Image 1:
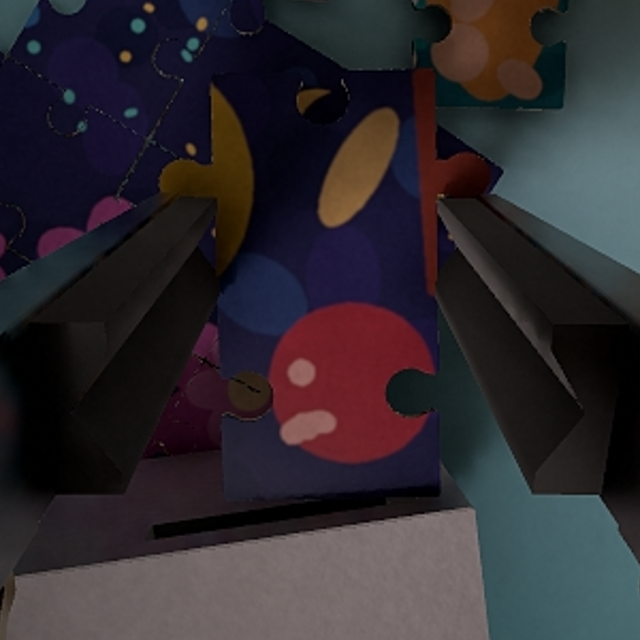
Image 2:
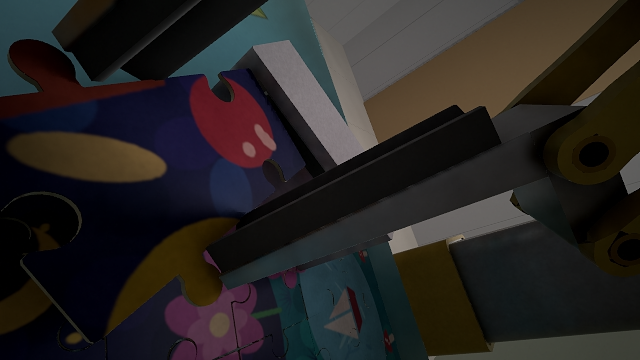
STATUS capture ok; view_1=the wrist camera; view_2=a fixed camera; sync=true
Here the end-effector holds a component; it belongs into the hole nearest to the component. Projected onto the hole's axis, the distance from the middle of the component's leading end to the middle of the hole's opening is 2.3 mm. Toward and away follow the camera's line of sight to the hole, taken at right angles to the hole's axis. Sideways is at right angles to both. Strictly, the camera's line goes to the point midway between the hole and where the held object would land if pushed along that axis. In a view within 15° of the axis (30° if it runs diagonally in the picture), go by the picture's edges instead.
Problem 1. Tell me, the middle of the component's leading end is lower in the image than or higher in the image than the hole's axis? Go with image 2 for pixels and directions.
Higher
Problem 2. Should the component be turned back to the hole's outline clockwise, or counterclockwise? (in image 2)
counterclockwise
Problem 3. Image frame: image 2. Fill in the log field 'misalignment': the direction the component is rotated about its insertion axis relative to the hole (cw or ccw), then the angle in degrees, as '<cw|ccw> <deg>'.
cw 4
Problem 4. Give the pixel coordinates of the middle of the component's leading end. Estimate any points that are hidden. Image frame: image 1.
(331, 497)
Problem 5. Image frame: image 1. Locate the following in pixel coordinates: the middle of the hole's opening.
(269, 514)
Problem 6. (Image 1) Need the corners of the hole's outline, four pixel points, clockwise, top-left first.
(152, 525), (385, 490), (390, 504), (144, 541)
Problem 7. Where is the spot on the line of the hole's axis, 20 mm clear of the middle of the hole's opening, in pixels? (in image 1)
(257, 422)
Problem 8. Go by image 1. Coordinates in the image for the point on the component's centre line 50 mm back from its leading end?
(326, 260)
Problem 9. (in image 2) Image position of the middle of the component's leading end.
(277, 119)
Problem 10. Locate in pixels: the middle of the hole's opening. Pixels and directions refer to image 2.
(296, 144)
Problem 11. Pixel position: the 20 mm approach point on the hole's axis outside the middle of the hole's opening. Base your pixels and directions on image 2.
(277, 163)
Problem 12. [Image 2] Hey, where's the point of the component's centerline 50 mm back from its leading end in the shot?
(186, 158)
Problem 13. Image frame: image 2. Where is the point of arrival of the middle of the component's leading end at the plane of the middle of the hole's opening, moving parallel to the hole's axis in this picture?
(279, 117)
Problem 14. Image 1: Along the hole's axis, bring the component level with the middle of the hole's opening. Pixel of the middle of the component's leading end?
(333, 508)
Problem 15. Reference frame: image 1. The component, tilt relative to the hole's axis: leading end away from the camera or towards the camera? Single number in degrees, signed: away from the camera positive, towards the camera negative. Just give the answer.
0
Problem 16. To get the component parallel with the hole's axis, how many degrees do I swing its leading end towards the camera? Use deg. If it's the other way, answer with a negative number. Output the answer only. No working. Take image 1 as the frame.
0
